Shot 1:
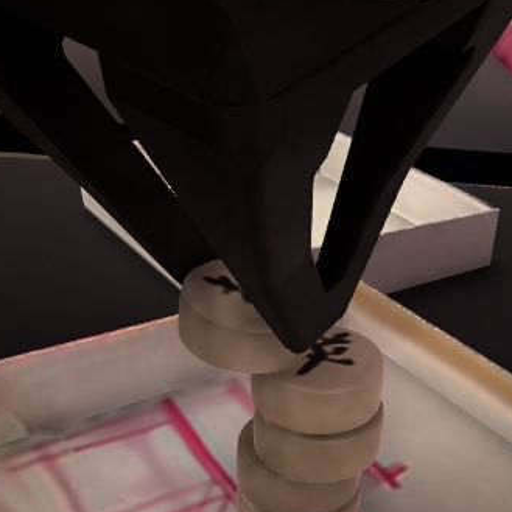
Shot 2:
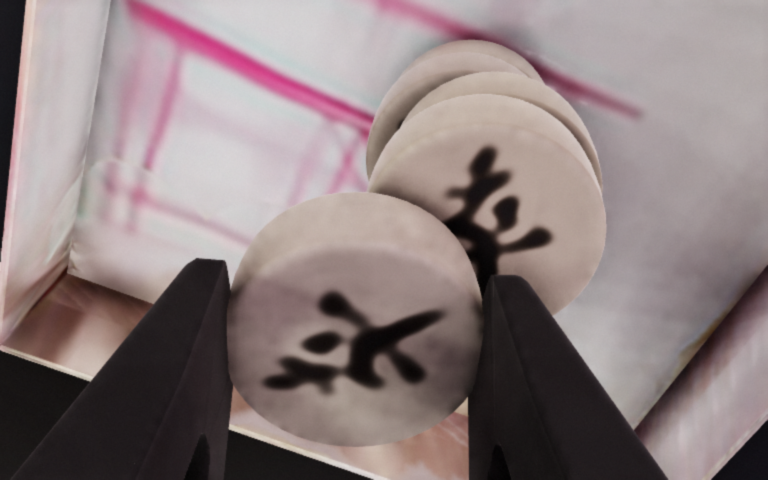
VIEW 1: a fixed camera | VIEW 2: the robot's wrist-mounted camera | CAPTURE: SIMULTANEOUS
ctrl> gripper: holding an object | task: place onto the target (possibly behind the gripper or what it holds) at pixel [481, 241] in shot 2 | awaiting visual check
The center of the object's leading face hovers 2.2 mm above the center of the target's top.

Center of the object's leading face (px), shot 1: (246, 334)
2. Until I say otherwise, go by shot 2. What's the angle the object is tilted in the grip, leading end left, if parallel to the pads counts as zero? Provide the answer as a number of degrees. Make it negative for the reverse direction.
-0.1
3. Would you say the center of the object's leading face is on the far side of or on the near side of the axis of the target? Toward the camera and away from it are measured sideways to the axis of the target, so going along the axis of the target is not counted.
Far side
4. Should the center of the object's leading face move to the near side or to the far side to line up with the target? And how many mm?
Near side, 7.3 mm
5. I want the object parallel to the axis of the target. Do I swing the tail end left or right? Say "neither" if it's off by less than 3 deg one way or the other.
Left
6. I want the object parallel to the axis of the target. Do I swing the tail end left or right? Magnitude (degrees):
Left, 7.0 deg
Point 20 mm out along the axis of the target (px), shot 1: (327, 262)
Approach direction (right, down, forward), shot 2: [0.10, -0.50, 0.86]
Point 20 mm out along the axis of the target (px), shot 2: (485, 361)
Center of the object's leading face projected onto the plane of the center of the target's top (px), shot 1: (246, 344)
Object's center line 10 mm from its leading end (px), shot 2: (354, 353)
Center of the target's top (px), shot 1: (319, 353)
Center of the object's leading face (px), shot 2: (356, 294)
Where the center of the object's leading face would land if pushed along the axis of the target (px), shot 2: (359, 283)
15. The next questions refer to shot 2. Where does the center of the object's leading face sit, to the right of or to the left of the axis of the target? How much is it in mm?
Left, 12.9 mm
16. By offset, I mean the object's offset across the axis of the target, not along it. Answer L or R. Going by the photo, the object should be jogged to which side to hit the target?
R
